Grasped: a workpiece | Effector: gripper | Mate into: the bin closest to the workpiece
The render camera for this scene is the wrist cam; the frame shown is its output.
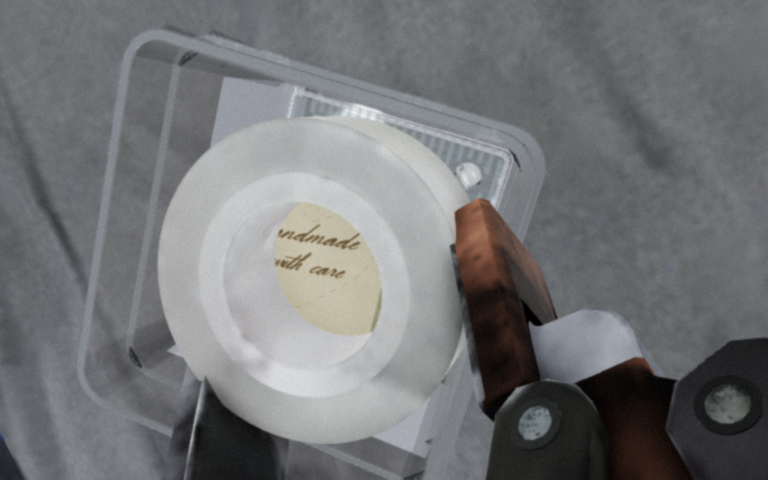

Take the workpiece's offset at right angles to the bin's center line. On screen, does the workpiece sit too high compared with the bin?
Yes
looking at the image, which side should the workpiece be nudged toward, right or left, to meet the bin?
left
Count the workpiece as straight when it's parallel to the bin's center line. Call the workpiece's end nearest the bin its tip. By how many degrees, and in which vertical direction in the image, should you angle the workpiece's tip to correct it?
2° up
